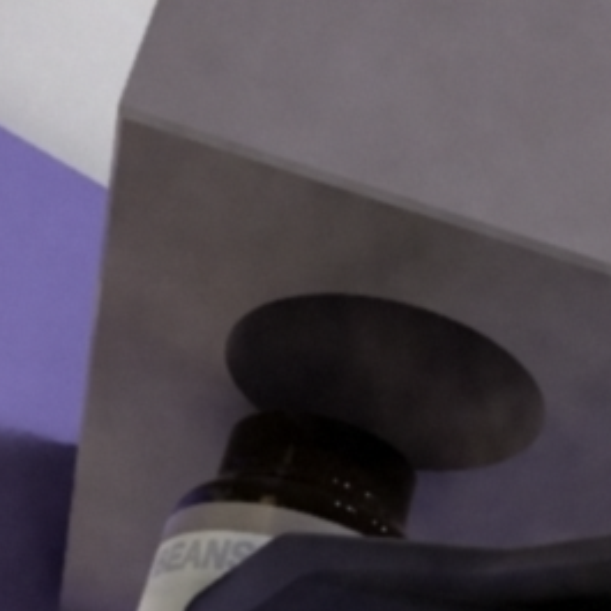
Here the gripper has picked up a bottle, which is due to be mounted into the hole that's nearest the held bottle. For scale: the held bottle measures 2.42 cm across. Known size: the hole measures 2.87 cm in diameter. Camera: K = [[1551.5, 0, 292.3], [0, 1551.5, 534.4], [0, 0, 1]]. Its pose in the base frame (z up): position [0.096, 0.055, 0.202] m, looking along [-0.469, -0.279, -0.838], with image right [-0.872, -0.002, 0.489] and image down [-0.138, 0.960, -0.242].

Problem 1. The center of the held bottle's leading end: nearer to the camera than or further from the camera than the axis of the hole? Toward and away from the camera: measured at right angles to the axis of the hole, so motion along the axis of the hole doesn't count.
further
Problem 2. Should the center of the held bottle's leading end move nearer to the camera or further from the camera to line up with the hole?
nearer
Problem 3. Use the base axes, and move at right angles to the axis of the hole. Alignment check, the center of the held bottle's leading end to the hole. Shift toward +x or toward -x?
+x
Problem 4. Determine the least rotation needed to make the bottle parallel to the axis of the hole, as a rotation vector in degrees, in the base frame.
[1, 0, 0]
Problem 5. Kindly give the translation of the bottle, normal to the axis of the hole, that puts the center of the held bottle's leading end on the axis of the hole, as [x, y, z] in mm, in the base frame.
[1.4, -0.4, 11.5]
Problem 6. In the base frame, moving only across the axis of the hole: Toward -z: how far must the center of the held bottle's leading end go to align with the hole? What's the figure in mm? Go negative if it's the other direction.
-11.5
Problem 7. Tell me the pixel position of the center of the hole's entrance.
(382, 389)
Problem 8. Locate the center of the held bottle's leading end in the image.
(322, 462)
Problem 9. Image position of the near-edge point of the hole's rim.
(407, 303)
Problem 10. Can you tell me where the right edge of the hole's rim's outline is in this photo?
(541, 431)
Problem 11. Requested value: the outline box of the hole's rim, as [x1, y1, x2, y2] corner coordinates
[225, 293, 545, 471]
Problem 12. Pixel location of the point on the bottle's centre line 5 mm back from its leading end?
(309, 509)
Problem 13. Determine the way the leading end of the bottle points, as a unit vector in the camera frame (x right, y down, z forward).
[0.26, -0.88, 0.39]
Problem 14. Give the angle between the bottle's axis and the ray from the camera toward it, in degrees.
64.0 degrees
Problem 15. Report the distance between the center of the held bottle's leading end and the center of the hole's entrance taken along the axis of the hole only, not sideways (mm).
2.9 mm
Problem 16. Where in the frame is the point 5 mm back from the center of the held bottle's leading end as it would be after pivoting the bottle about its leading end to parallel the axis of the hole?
(309, 509)
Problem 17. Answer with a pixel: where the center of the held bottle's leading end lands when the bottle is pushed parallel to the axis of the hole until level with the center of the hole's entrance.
(329, 435)
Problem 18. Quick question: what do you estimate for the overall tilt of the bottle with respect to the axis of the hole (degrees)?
0.8 degrees
